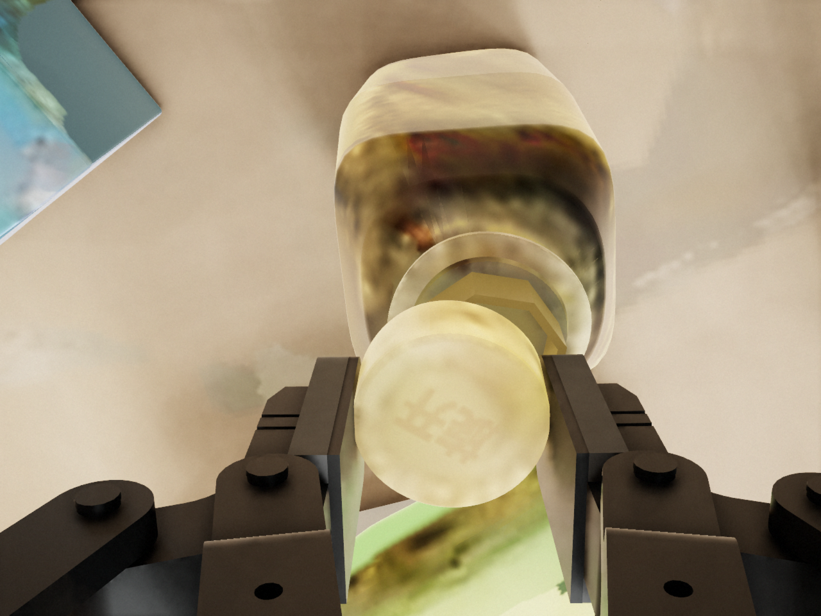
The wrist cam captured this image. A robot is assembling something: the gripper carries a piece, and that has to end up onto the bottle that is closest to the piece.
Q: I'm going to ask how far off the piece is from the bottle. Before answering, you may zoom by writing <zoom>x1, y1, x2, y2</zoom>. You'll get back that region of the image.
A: <zoom>200, 170, 630, 600</zoom>
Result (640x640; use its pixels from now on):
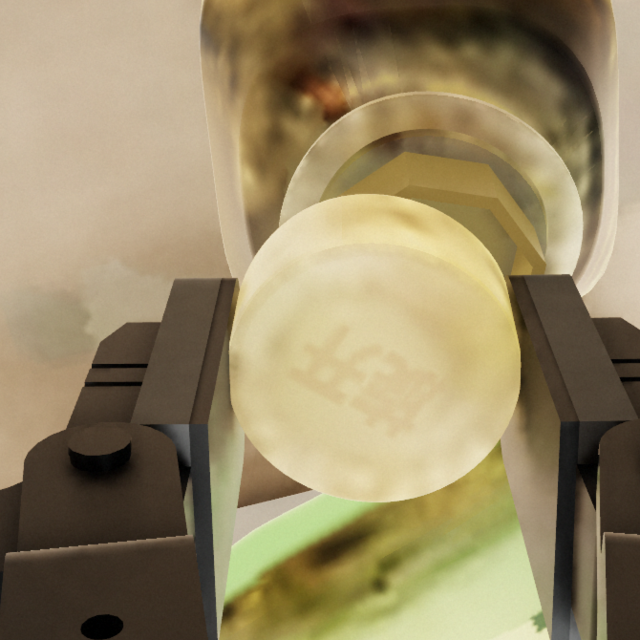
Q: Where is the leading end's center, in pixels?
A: (372, 319)
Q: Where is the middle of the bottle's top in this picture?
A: (433, 288)
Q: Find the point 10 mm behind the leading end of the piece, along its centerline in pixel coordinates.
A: (377, 356)
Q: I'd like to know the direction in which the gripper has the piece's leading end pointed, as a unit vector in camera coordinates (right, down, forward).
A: [-0.01, -0.31, 0.95]
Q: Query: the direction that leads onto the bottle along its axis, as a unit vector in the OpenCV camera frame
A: [0.01, -0.37, 0.93]
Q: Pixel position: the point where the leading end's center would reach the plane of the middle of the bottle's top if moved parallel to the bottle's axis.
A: (372, 310)
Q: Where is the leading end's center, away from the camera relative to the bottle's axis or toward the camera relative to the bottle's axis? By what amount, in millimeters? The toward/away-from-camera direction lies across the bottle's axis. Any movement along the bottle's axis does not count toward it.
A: Away, 2 mm
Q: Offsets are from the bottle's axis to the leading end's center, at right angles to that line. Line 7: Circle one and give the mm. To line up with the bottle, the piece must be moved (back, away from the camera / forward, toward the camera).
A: Forward, toward the camera, 2 mm
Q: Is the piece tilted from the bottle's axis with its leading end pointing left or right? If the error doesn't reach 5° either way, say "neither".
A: neither
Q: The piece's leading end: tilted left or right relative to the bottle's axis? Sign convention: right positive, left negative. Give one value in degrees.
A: -2.0
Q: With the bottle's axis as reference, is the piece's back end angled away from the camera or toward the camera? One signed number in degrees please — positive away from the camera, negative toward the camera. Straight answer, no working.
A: -3.7
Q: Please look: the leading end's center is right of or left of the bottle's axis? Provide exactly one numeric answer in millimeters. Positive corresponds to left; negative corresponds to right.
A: 7
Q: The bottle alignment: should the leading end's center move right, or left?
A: Right
